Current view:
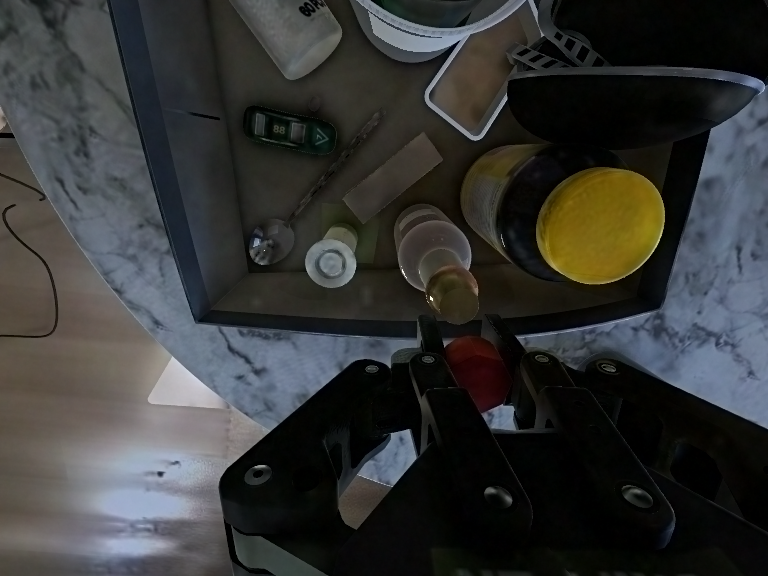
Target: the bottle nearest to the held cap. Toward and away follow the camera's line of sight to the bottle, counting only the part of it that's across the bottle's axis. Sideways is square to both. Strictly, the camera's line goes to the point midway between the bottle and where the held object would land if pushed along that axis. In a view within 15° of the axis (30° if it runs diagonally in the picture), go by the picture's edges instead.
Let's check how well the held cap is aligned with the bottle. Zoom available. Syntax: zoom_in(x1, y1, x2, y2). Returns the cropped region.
zoom_in(370, 270, 520, 420)
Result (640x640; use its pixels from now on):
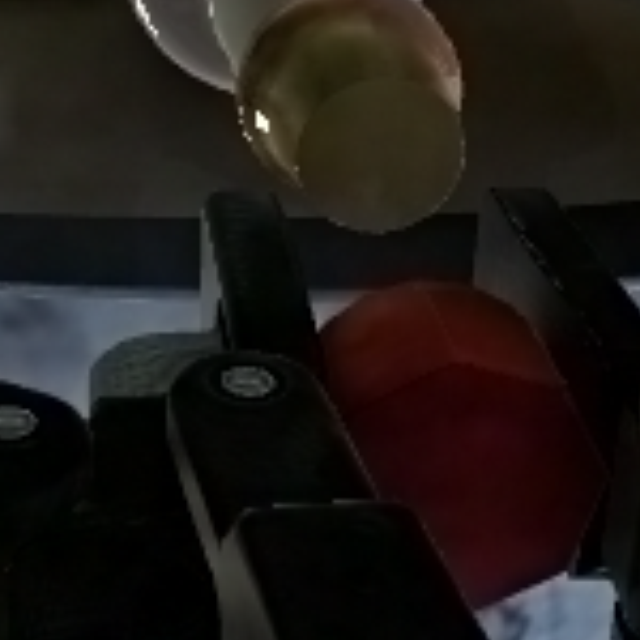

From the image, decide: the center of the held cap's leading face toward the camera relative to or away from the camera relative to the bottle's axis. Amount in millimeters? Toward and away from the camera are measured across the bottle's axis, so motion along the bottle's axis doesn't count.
7.4 mm away

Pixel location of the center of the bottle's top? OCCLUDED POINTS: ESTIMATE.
(380,155)

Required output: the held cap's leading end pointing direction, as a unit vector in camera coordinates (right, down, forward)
[-0.01, -0.32, 0.95]

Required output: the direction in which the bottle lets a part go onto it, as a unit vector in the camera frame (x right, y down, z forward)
[-0.01, -0.34, 0.94]

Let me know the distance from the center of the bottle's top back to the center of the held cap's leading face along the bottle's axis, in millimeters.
34.4

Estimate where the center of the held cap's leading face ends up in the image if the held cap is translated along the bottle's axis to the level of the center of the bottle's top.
(353,234)

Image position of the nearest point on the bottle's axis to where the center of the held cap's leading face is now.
(456,306)
